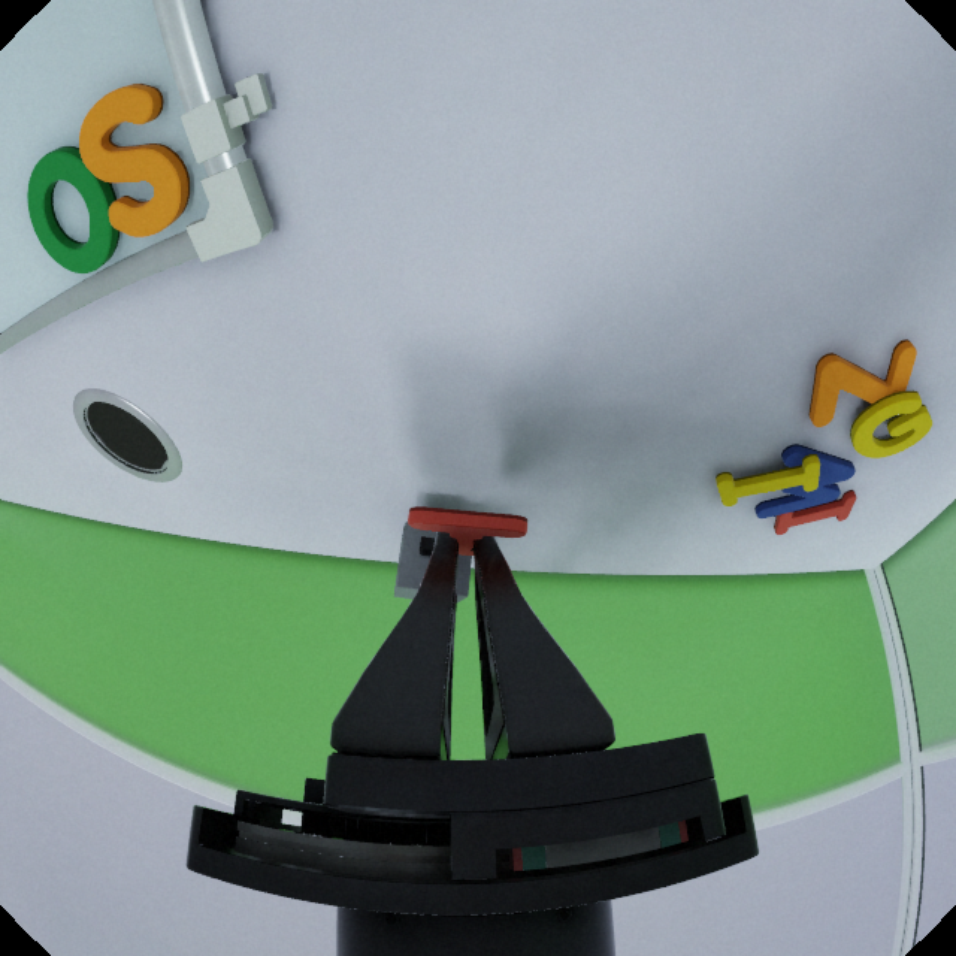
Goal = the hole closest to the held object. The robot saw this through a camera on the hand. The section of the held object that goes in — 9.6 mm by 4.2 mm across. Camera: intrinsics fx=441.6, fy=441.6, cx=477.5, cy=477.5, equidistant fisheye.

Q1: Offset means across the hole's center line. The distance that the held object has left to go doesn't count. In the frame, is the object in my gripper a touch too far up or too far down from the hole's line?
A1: down

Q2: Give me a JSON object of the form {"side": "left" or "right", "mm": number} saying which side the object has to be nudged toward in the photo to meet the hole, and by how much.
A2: {"side": "left", "mm": 7.8}

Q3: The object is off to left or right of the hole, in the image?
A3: Right

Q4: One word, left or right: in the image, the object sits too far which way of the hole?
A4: right

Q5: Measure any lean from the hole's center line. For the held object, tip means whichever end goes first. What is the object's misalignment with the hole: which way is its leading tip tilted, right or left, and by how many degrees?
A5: Right, 11 degrees

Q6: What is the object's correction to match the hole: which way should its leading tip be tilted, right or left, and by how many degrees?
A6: Left, 11 degrees

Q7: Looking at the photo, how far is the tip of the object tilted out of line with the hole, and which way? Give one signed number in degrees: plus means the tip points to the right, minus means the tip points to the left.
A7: 11°

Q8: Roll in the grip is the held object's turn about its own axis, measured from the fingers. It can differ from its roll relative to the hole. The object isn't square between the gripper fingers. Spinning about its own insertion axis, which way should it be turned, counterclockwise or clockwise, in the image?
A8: counterclockwise

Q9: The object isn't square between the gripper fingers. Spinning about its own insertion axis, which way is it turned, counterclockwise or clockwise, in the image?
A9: clockwise

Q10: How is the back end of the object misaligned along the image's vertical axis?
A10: Tilted down

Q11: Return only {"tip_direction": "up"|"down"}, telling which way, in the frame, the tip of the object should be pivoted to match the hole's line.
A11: {"tip_direction": "down"}

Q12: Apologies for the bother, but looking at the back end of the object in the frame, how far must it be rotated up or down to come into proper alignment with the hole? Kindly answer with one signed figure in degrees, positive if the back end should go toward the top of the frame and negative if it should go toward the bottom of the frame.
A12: +2°
